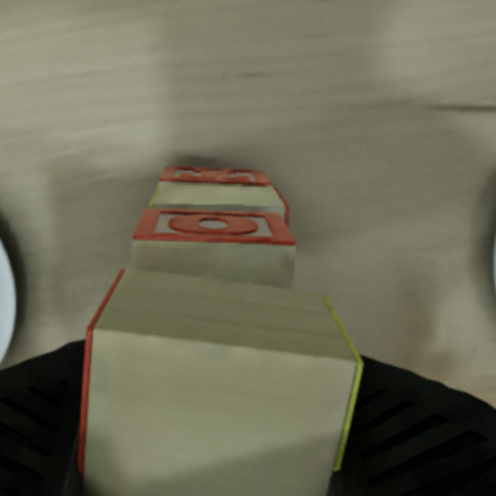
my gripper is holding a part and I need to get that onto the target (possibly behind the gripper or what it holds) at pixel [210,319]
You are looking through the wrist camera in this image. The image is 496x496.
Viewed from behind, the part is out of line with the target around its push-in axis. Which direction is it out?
Clockwise
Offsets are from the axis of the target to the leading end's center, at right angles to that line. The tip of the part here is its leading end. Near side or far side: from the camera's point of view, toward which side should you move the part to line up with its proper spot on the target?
Near side
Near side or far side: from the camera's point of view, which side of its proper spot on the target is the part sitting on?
Far side
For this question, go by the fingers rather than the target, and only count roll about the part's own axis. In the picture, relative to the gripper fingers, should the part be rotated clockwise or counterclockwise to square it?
It should be rotated counterclockwise.
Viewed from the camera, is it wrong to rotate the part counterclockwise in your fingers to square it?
No
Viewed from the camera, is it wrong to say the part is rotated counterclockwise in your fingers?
Yes
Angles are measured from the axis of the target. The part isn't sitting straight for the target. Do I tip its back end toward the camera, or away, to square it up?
Away
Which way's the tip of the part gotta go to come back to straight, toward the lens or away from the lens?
Toward
